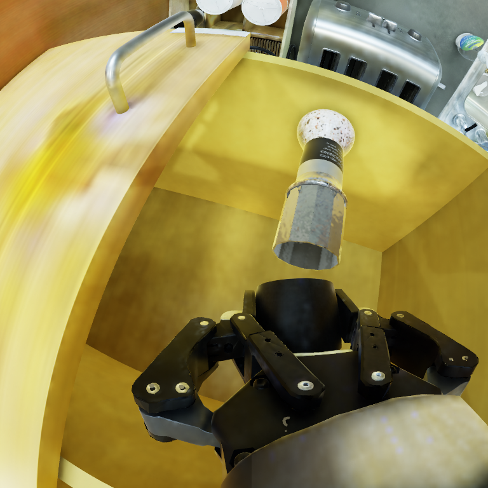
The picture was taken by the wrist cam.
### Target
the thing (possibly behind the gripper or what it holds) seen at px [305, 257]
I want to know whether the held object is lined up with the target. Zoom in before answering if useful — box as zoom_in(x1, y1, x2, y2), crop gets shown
zoom_in(220, 200, 410, 390)
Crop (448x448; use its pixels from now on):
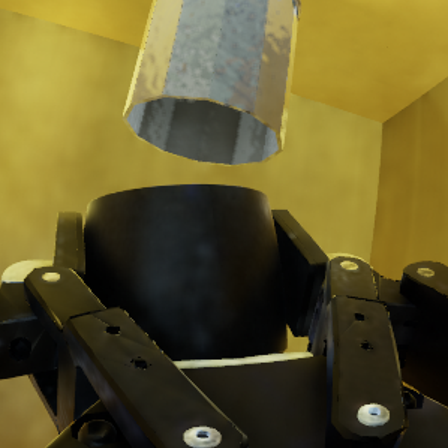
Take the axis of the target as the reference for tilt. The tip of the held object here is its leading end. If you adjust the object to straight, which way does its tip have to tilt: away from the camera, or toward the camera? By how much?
Away from the camera, 5 degrees
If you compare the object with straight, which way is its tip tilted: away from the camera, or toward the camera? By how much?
Toward the camera, 5 degrees
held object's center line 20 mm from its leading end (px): [179, 273]
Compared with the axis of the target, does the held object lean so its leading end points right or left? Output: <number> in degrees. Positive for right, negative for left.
-15
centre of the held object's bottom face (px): [177, 203]
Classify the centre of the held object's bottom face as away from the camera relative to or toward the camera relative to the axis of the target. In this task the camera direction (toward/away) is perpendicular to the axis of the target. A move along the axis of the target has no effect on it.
toward
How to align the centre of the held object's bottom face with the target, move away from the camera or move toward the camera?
away
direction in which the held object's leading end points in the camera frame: [0.01, -0.94, 0.35]
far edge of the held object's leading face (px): [173, 217]
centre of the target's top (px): [201, 135]
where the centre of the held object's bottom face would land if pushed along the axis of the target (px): [194, 126]
